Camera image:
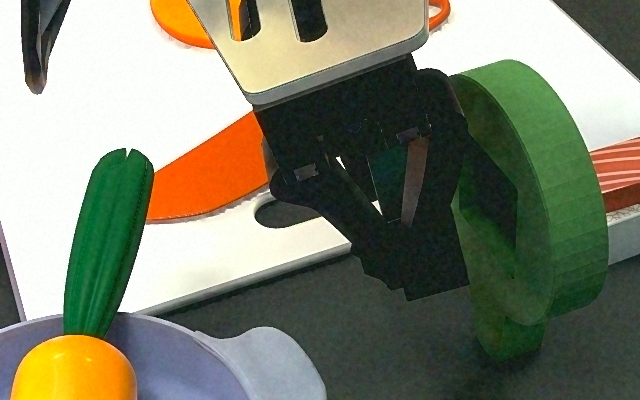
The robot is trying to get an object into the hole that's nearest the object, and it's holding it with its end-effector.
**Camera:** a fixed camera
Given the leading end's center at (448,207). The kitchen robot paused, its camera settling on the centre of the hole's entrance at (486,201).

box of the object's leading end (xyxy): [426, 129, 471, 286]
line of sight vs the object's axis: 88 deg
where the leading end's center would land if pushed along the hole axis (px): (481,197)
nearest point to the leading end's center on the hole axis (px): (453,212)

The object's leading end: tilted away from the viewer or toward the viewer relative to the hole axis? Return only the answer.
toward

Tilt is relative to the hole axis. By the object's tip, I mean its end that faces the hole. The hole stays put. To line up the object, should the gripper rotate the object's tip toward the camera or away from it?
Rotate the tip 18° away from the camera.

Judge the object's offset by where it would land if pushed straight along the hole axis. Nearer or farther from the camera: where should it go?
nearer

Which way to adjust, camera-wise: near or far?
Near.

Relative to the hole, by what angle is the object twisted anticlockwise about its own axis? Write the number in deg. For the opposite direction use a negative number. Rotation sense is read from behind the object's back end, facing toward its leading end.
0

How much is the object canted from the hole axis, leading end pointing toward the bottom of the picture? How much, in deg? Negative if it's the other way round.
+3

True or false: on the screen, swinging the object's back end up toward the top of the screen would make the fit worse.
True
